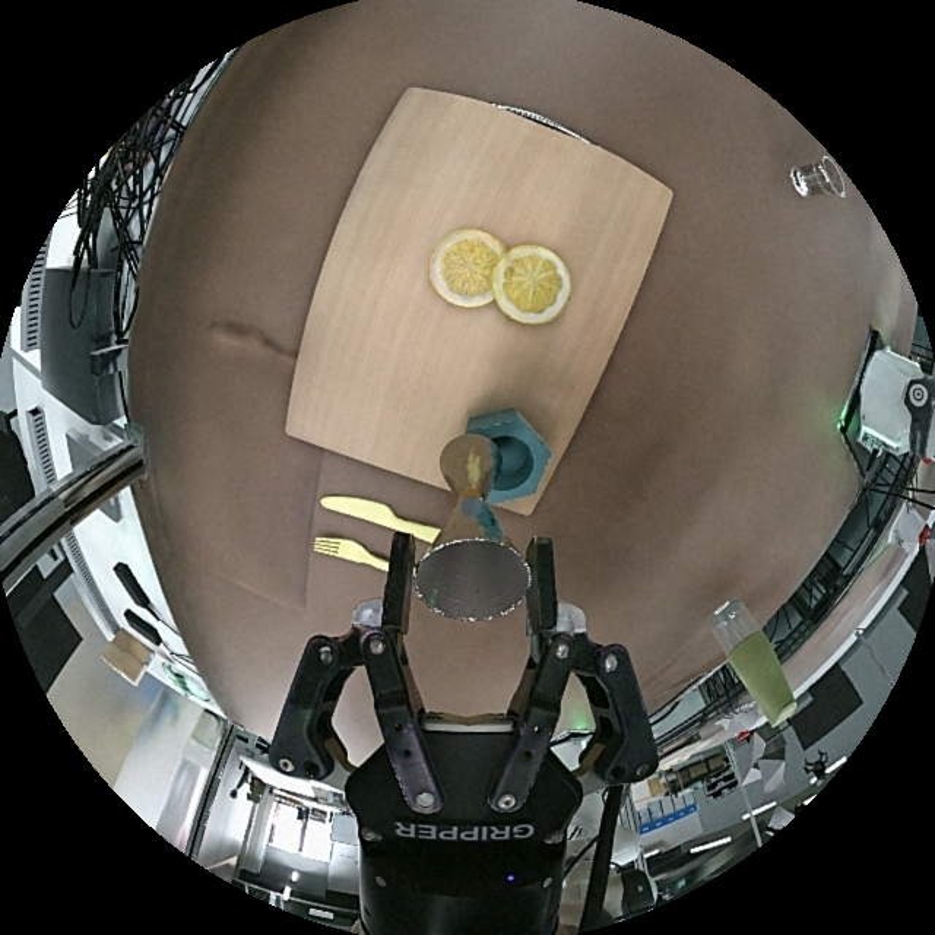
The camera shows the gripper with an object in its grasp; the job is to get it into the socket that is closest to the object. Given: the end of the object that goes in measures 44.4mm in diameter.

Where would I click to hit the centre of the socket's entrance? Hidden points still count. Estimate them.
[504, 464]

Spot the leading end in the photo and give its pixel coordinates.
[471, 463]

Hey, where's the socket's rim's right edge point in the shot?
[533, 460]

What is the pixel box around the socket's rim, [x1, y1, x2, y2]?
[473, 435, 533, 490]

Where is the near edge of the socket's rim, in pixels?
[500, 436]

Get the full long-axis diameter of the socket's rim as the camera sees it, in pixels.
60 px

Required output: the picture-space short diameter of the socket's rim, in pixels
54 px

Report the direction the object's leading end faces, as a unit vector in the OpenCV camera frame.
[0.00, -0.43, 0.90]

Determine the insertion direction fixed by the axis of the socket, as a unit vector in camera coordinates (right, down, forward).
[0.00, -0.43, 0.90]

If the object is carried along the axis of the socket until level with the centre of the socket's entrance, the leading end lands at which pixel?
[470, 456]

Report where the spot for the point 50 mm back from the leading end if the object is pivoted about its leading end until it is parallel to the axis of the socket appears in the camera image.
[472, 500]

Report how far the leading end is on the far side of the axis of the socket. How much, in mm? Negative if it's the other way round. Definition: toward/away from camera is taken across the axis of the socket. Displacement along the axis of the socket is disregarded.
-9.7

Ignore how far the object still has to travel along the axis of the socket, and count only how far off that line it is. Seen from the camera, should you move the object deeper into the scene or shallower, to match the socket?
Deeper

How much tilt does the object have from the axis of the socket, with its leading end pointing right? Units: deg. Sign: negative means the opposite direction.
0

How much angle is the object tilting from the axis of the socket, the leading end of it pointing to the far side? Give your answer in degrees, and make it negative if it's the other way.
0

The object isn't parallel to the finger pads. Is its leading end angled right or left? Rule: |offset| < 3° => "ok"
ok
